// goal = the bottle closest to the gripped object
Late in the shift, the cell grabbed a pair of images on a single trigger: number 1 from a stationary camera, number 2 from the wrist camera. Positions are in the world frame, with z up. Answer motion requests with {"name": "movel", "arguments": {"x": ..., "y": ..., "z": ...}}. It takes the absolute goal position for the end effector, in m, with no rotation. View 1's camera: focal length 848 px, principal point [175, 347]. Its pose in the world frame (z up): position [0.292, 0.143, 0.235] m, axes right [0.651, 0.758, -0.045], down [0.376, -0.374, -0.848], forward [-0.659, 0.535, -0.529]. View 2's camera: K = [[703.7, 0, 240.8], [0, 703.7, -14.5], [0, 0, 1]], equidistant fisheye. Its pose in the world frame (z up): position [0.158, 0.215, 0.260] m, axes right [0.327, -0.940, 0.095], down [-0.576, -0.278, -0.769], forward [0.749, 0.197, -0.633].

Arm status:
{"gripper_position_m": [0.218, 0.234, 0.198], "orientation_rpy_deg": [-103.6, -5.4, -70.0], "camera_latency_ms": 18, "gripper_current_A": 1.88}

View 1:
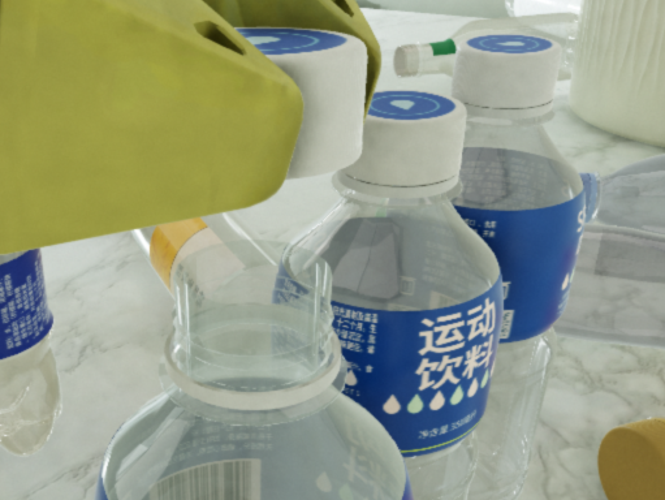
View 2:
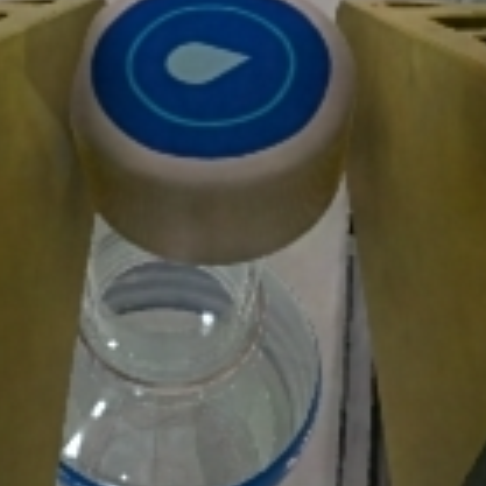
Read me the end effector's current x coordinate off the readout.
0.218 m

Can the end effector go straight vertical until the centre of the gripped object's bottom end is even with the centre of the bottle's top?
{"name": "movel", "arguments": {"x": 0.218, "y": 0.234, "z": 0.175}}

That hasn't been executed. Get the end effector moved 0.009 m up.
{"name": "movel", "arguments": {"x": 0.218, "y": 0.234, "z": 0.207}}
